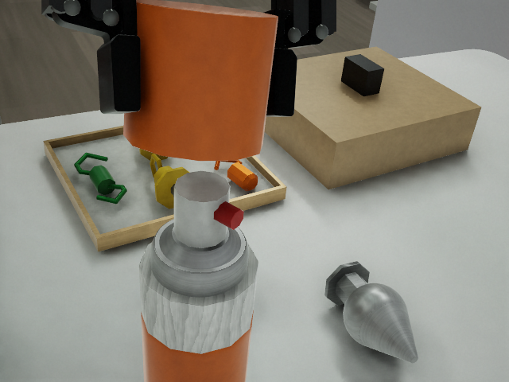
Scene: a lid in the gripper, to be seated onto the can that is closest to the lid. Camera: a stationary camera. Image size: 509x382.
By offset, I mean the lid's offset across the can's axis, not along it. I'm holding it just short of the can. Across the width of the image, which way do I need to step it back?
To the right.
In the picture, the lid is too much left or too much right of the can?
Too much left
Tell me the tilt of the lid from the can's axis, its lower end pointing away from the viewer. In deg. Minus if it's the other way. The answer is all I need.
-16
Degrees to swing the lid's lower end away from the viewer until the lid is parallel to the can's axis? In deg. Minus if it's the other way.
16
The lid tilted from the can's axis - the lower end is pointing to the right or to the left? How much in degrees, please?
Left, 3°
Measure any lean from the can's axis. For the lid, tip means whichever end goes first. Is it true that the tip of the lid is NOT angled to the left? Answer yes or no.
no
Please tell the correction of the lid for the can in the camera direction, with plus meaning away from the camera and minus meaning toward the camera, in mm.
+1.7 mm
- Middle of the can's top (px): (202, 185)
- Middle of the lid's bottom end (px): (194, 140)
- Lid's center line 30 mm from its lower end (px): (202, 42)
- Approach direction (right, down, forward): [-0.08, 0.82, 0.57]
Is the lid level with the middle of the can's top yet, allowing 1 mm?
No
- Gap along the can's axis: 18.1 mm
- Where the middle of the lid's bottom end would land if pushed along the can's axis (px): (193, 188)
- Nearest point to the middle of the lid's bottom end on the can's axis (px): (203, 138)
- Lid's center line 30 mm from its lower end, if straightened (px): (196, 49)
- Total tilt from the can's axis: 16°
